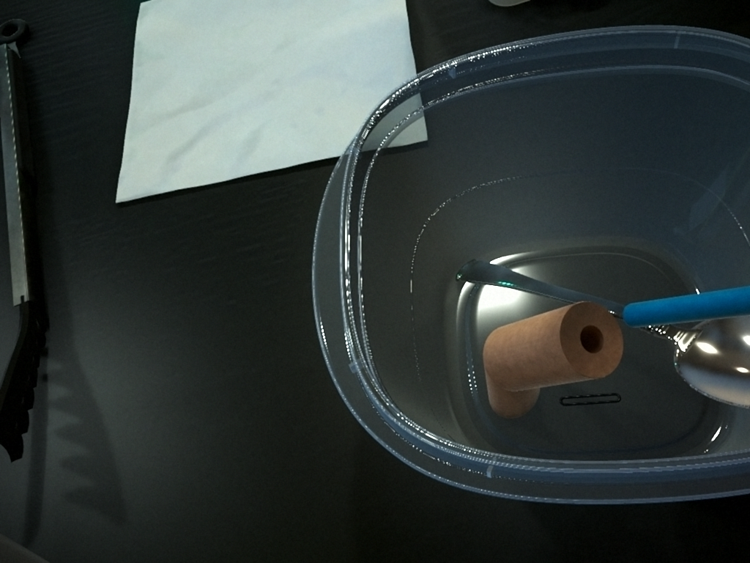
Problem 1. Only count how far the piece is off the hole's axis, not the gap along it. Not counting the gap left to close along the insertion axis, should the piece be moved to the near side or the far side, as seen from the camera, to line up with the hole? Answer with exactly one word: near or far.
near

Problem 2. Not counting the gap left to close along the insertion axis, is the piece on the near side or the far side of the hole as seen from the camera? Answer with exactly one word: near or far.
far

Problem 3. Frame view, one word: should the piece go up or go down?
down

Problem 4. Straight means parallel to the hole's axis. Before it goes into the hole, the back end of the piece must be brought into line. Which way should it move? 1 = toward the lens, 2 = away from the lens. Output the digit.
1

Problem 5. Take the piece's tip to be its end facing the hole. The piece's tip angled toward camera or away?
toward

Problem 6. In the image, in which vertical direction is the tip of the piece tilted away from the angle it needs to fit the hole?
Up
